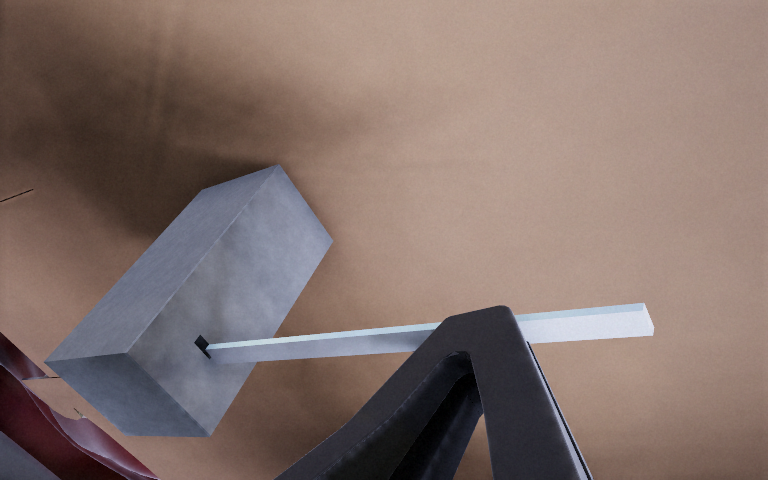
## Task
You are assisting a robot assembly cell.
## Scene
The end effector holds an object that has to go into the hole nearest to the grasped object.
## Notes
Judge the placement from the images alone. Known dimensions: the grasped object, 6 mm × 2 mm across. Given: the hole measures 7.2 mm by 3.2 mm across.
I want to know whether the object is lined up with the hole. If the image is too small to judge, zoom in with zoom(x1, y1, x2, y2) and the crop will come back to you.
zoom(170, 300, 280, 410)
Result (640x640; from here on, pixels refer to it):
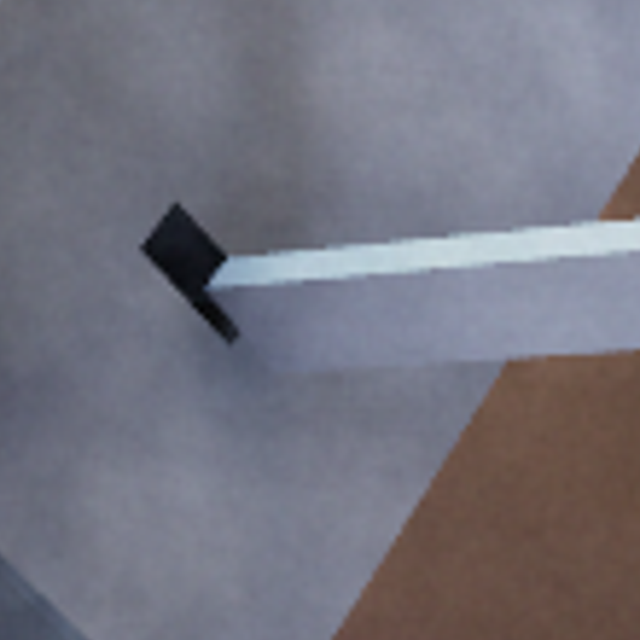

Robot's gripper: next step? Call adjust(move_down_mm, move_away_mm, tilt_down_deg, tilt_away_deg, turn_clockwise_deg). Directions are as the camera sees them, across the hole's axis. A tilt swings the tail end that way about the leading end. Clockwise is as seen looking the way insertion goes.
adjust(-2.3, -2.6, -1, 1, -3)

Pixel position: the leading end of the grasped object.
(252, 316)

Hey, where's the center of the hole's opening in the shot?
(203, 273)

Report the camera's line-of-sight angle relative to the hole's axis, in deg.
38 degrees

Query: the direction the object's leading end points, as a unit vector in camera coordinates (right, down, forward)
[-0.79, 0.16, 0.59]

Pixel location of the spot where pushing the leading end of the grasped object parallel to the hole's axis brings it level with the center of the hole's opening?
(249, 316)

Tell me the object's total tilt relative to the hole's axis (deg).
1 degree
